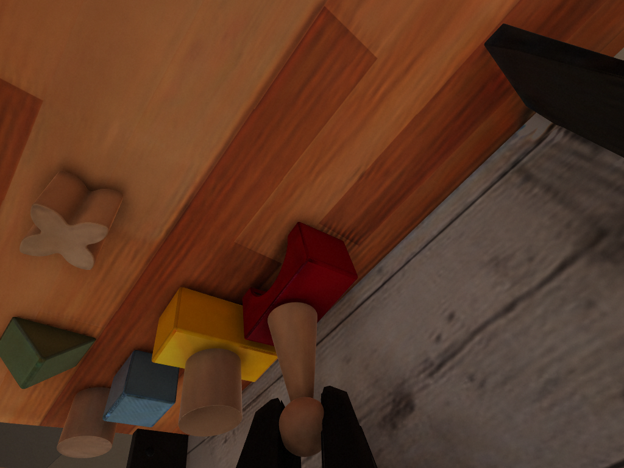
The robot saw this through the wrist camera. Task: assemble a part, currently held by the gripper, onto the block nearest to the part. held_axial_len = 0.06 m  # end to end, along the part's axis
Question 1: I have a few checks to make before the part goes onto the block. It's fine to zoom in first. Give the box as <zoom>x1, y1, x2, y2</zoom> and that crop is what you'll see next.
<zoom>120, 128, 460, 468</zoom>
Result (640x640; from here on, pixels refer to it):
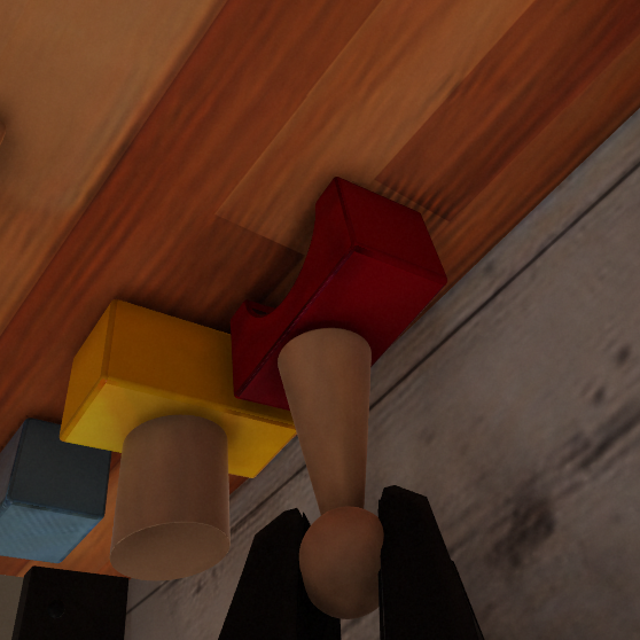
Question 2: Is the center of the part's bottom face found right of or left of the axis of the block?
Left
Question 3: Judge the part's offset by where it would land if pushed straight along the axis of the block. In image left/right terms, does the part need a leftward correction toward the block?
No
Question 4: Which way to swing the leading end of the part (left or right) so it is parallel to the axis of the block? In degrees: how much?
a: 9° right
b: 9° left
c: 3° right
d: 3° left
d
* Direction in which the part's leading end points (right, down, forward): [-0.14, -0.63, 0.76]
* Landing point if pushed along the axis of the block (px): (323, 350)
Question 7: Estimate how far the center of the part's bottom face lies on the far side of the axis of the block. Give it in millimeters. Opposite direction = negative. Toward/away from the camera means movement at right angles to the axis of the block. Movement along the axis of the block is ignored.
1.6
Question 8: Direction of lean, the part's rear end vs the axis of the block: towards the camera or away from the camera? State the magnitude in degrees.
Away, 1°
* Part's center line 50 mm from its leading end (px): (348, 559)
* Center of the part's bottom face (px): (324, 357)
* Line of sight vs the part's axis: 53°
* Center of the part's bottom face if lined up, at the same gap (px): (339, 350)
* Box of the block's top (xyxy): [231, 246, 451, 421]
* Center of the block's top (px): (337, 343)
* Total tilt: 4°
